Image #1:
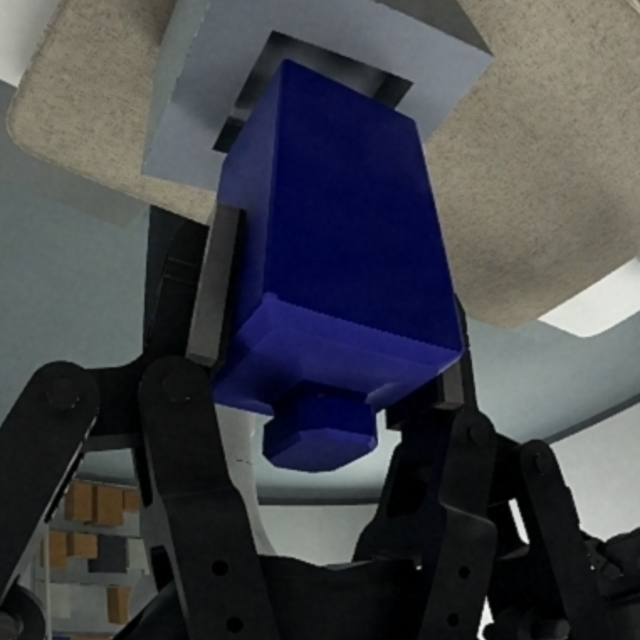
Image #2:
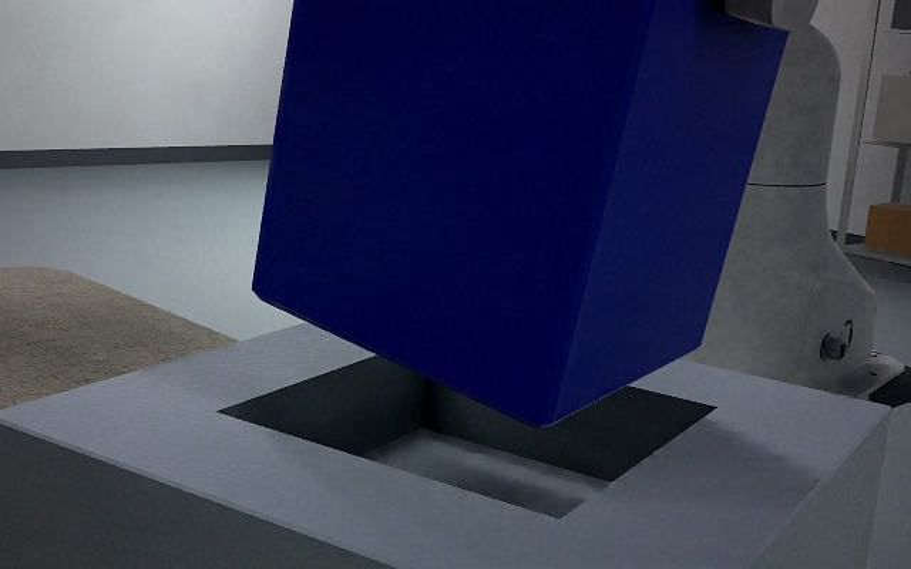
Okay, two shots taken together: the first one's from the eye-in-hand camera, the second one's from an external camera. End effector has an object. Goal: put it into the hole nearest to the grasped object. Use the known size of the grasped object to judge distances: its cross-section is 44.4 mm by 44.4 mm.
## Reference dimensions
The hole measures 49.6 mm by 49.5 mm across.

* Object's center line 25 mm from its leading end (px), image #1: (316, 199)
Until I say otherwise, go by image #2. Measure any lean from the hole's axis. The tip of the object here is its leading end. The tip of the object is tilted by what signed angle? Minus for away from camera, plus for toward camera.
-6°
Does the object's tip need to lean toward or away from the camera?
It needs to lean toward the camera.
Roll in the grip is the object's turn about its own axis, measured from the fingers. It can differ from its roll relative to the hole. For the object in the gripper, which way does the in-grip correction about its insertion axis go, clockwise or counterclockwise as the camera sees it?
counterclockwise
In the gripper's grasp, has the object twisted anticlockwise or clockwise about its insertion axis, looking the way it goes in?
Clockwise
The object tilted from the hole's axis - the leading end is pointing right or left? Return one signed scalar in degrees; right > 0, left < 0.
-7
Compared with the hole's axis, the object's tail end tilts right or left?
Right
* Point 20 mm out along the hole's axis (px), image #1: (319, 160)
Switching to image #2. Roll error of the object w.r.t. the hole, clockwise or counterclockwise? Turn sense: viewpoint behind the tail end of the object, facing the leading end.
Clockwise
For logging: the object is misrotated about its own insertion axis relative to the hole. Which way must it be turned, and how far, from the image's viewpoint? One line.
counterclockwise 2 degrees
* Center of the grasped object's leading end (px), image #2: (484, 324)
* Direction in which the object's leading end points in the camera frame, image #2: [-0.19, 0.93, 0.32]
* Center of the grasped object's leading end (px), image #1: (316, 141)
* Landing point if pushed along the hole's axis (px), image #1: (311, 116)
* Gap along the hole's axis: 1.18 cm
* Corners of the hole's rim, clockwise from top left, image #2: (212, 412), (426, 337), (720, 407), (560, 520)
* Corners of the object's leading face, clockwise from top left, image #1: (284, 55), (417, 119), (341, 211), (221, 163)
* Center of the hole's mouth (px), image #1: (310, 115)
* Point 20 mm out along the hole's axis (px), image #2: (491, 264)
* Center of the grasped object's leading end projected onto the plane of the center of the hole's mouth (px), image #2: (478, 408)
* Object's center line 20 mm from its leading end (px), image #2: (516, 179)
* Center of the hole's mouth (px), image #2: (479, 409)
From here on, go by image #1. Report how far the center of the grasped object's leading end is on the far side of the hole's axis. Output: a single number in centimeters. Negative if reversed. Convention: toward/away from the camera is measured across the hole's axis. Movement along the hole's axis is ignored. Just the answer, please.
0.04
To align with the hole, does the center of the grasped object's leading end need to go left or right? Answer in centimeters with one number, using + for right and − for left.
-0.01
